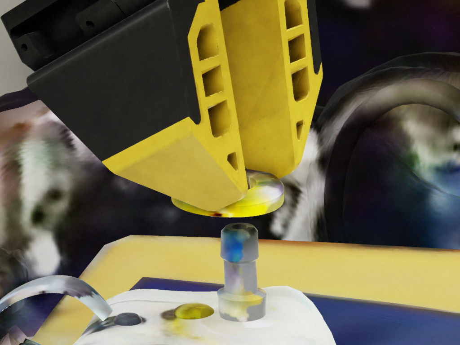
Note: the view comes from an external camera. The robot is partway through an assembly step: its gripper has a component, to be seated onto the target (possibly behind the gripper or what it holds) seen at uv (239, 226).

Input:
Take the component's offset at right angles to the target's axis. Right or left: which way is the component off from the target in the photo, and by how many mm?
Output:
Left, 3.4 mm

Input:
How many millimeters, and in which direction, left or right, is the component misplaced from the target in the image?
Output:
3.4 mm, left
